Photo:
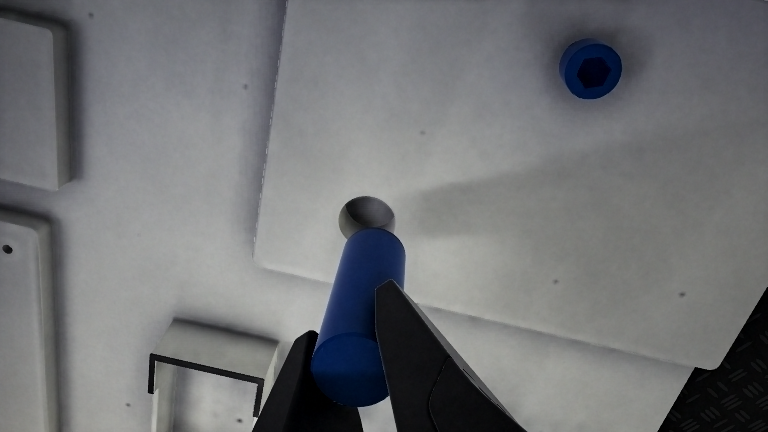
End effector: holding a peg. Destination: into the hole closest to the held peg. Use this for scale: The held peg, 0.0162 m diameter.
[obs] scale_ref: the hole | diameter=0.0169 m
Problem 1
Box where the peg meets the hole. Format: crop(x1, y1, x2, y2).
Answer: crop(280, 80, 580, 380)
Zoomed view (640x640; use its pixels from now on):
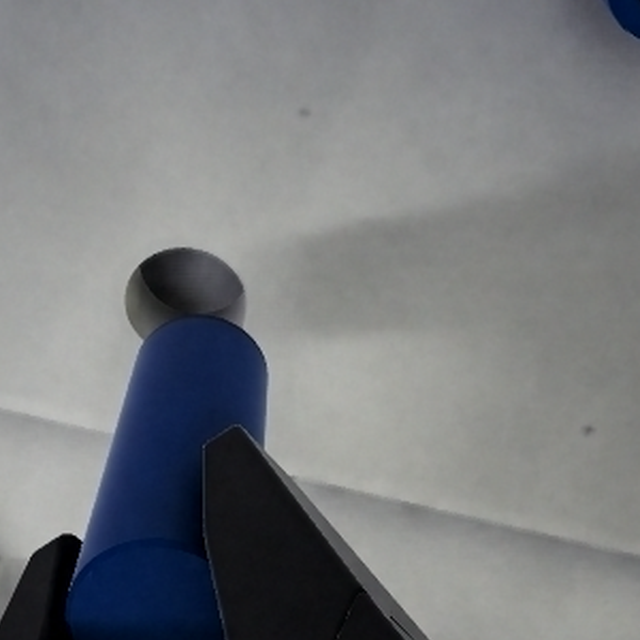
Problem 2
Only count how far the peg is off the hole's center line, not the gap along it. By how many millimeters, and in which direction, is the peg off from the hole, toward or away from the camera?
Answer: 3.2 mm toward the camera
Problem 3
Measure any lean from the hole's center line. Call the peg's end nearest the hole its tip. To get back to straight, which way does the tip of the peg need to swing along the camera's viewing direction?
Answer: Toward the camera
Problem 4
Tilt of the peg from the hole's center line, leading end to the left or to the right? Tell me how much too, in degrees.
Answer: 0.6° left
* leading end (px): (201, 375)
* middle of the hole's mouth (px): (185, 304)
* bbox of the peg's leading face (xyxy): [134, 313, 268, 435]
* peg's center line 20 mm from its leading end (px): (187, 456)
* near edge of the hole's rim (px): (197, 249)
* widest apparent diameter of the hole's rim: 122 px
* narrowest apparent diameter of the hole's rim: 107 px
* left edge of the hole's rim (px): (125, 291)
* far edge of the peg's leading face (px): (187, 433)
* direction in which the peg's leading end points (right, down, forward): [0.06, -0.37, 0.93]
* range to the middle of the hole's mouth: 17.6 cm
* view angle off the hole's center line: 27.3°
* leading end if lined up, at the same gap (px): (164, 390)
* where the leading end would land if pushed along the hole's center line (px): (217, 290)
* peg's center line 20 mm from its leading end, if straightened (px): (182, 468)
